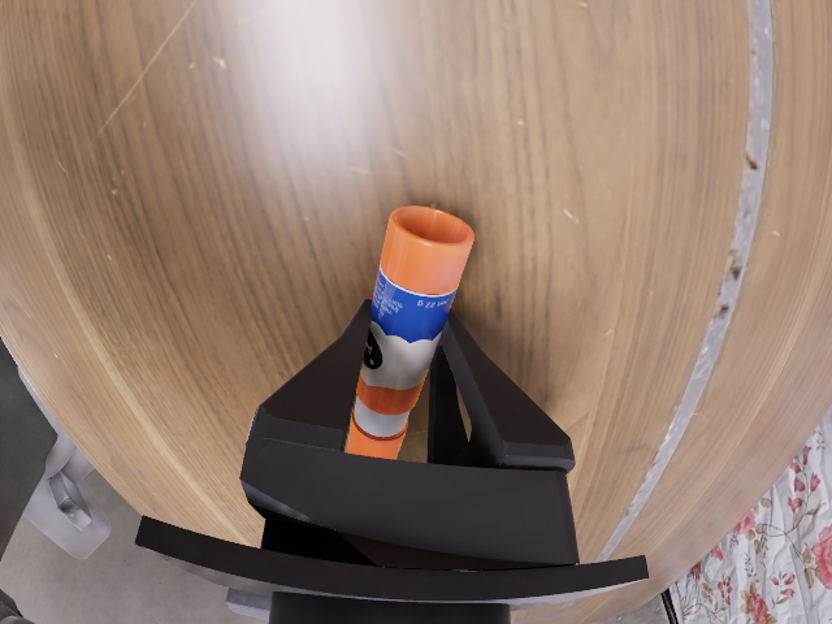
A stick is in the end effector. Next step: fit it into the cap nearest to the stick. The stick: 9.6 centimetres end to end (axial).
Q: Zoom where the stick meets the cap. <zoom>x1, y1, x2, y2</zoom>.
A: <zoom>250, 180, 580, 510</zoom>
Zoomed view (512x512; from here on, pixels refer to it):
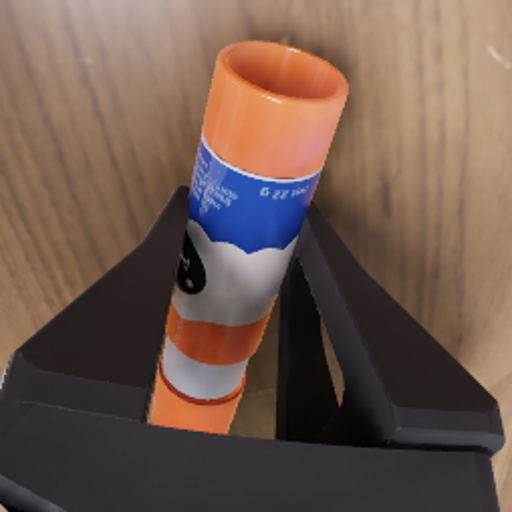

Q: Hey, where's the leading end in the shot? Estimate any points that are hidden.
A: [202, 365]

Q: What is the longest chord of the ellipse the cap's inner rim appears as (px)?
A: 82 px

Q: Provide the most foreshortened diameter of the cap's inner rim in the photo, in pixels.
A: 60 px

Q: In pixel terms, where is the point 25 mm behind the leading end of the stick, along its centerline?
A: [218, 310]

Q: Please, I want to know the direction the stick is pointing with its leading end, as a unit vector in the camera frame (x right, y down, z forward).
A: [-0.22, 0.77, 0.60]

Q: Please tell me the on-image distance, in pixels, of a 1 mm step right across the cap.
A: 3.2

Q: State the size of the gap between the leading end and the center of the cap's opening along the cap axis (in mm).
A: 7 mm

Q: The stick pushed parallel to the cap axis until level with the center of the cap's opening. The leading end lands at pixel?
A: [199, 381]

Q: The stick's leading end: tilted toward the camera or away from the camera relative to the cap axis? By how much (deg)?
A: Away, 5°

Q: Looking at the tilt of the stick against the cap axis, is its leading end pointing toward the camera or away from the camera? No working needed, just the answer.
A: Away

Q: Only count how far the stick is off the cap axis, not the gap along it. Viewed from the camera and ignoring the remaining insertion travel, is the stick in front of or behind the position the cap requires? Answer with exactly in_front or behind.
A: in_front

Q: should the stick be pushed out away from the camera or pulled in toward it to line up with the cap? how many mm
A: pushed out away from the camera, 4 mm
